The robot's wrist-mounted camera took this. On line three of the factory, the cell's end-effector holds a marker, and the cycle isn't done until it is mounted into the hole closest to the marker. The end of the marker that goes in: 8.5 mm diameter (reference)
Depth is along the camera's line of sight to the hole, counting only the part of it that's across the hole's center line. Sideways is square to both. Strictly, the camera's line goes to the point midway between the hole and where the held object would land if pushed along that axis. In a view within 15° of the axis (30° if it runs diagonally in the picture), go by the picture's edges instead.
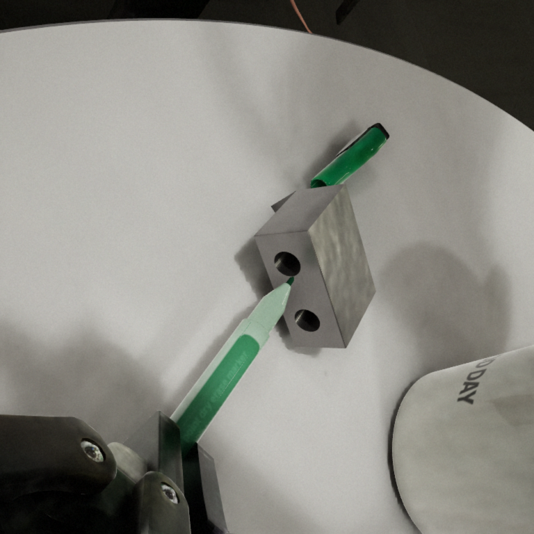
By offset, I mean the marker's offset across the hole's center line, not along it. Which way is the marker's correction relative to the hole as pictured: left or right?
Left
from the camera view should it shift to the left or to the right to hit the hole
to the left
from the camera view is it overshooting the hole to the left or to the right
to the right
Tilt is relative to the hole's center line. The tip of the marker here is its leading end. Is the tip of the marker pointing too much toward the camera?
Yes
